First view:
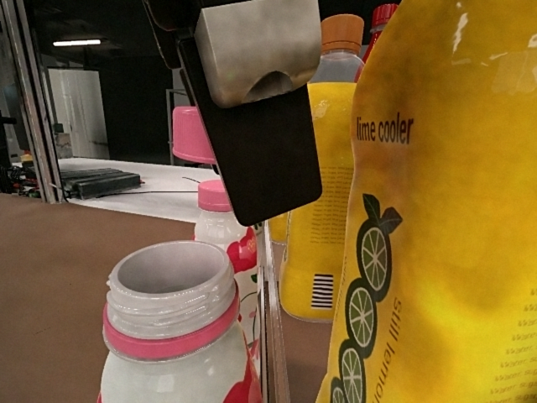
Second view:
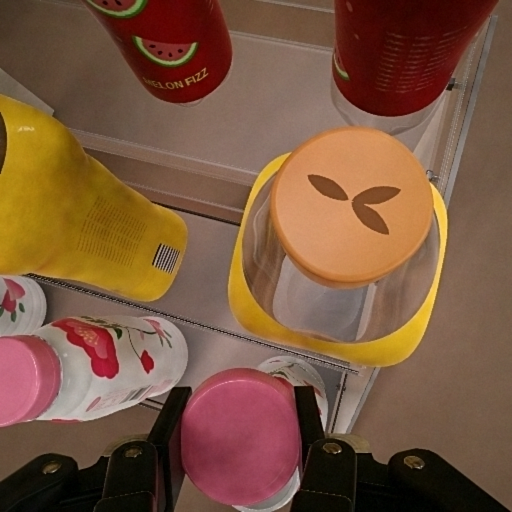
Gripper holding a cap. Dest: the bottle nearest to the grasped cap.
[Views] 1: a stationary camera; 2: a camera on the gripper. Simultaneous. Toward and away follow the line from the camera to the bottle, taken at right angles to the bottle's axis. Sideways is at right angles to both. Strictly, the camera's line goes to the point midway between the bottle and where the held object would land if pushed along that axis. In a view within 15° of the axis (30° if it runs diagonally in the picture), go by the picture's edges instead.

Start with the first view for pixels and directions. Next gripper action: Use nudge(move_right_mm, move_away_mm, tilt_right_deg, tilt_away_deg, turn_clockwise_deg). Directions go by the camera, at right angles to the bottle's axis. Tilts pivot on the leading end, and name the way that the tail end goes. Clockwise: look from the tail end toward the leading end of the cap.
nudge(-22.1, -1.9, 2, 6, 0)
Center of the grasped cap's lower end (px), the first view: (244, 150)
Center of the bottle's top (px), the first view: (174, 262)
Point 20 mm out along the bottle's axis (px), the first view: (170, 201)
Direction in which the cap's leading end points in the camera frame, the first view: [-0.02, 0.93, 0.37]
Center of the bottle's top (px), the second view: (255, 468)
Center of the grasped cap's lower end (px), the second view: (241, 430)
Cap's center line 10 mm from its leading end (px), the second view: (239, 439)
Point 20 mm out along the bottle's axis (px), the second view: (248, 485)
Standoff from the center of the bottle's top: 35.0 mm
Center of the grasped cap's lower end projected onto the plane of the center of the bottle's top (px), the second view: (255, 411)
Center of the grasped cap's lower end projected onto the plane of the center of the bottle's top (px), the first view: (243, 254)
